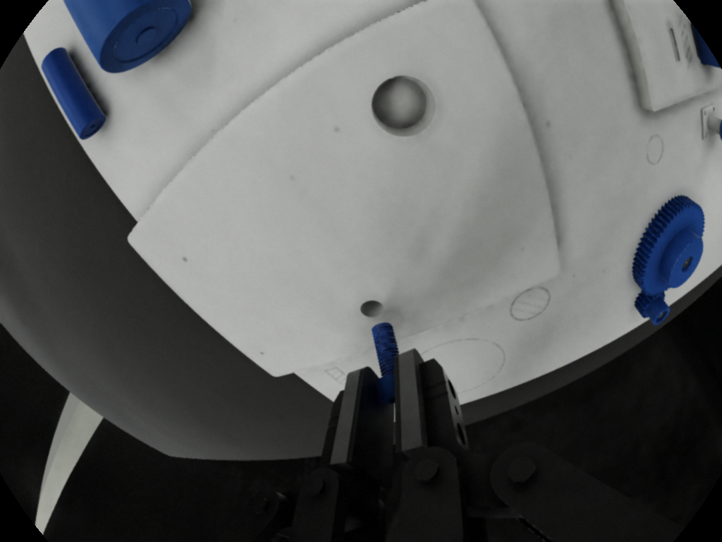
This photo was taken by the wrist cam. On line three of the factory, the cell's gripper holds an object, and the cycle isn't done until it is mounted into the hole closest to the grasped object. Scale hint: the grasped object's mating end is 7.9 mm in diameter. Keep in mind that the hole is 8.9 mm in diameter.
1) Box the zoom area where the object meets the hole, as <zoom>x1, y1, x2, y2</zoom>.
<zoom>330, 290, 440, 400</zoom>
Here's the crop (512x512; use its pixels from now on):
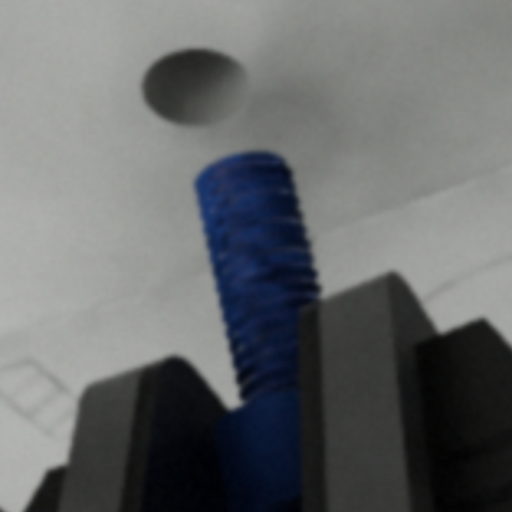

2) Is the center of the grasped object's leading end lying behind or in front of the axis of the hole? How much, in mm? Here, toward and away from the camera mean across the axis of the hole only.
behind, 1.9 mm

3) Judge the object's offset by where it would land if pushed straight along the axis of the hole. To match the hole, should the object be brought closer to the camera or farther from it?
Closer

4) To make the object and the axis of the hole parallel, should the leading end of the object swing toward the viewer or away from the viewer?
away

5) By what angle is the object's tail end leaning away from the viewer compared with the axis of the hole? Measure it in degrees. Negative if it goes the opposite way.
15

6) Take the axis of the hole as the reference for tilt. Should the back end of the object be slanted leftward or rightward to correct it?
It should be slanted leftward.

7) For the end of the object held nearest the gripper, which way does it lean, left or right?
right
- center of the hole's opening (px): (197, 90)
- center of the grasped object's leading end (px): (242, 175)
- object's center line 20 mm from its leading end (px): (296, 409)
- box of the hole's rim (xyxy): [143, 50, 250, 127]
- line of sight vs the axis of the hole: 45 deg
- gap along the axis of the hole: 7.9 mm
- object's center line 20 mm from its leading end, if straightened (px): (244, 385)
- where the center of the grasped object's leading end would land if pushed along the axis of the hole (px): (241, 105)
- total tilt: 19 deg
